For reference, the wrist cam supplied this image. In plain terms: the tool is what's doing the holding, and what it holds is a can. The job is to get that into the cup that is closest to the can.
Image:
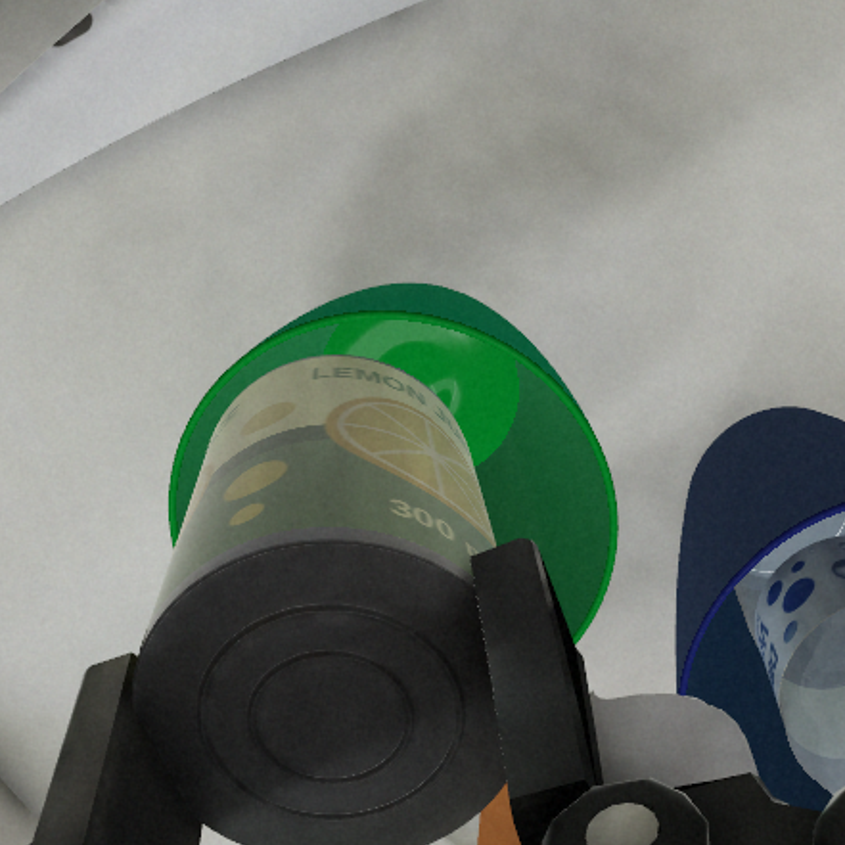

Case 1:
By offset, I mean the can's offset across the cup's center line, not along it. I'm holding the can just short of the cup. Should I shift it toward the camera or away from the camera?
I should shift it away from the camera.

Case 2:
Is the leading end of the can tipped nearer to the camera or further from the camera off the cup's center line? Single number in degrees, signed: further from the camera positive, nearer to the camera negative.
1.5

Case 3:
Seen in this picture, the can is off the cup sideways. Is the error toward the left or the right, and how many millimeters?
Toward the left, 10.2 mm

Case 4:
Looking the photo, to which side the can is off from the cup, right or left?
Left

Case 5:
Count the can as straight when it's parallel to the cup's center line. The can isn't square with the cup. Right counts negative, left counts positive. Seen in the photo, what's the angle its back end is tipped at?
-7.1°
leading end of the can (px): (338, 481)
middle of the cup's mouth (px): (388, 536)
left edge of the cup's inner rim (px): (176, 480)
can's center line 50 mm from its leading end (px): (333, 658)
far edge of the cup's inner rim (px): (338, 707)
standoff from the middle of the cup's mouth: 7.5 mm
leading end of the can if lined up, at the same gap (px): (384, 557)
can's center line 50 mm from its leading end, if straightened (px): (279, 655)
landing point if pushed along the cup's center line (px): (344, 462)
